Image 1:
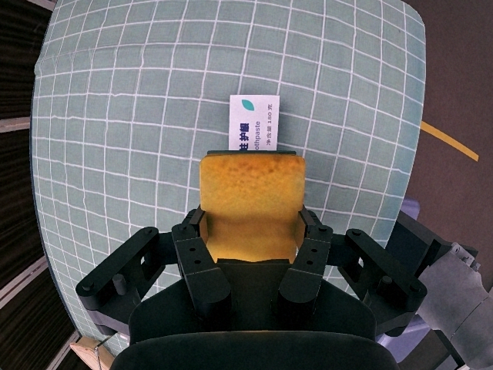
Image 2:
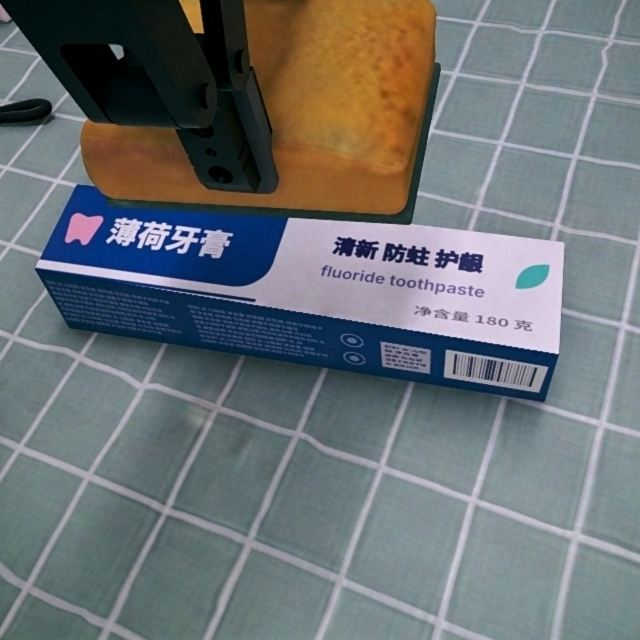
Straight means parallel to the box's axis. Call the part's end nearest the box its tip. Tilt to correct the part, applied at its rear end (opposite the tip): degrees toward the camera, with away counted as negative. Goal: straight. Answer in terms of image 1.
3°
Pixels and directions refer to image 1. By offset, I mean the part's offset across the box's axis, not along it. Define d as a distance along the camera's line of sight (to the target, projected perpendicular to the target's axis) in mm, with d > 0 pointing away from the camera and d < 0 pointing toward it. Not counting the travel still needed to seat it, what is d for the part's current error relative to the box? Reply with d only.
-11
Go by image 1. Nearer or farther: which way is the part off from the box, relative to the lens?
Nearer
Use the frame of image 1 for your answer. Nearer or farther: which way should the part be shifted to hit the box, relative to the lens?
Farther
